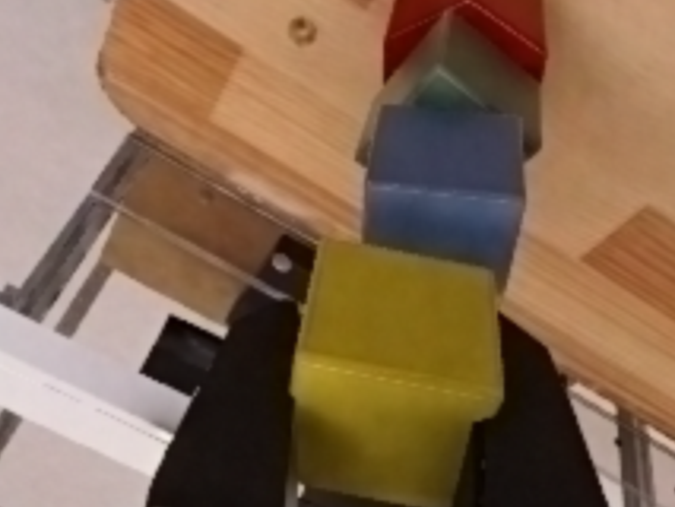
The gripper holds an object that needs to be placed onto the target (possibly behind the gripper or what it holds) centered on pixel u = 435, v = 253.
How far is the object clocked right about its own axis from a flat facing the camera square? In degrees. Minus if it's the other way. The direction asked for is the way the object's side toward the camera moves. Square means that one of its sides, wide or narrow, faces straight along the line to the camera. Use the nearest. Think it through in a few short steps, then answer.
Across its leading end, its midline runs from [310, 299] to [471, 331]
Square to the camera, that would run from [309, 307] to [473, 324]
So it's rolled about 7° right
=> 7

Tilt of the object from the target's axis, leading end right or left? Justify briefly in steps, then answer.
Leading end at [390, 315]
20 mm back along its center line: [381, 398]
If it were straight, that would be at [372, 404]
The difference has a component of 8.5 px right
At about 6.38 px/mm, that's 8.5 / 6.38 = 1.3 mm
Its rear end leans asin(1.3 / 20) = 4° that way, so its leading end points left
=> left

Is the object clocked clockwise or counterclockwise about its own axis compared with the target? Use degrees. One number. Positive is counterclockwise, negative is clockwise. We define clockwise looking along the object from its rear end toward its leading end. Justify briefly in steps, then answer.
Across its leading end, its midline runs from [310, 299] to [471, 331]
Matched to the target, that would run from [309, 308] to [473, 323]
So it's rolled about 8° clockwise
=> -8

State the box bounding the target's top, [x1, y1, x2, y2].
[358, 181, 528, 317]

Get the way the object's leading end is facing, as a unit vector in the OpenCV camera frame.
[0.14, -0.67, 0.73]

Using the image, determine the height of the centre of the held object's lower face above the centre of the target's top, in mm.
18.0 mm

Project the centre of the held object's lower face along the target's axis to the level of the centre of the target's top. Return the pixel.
[404, 250]
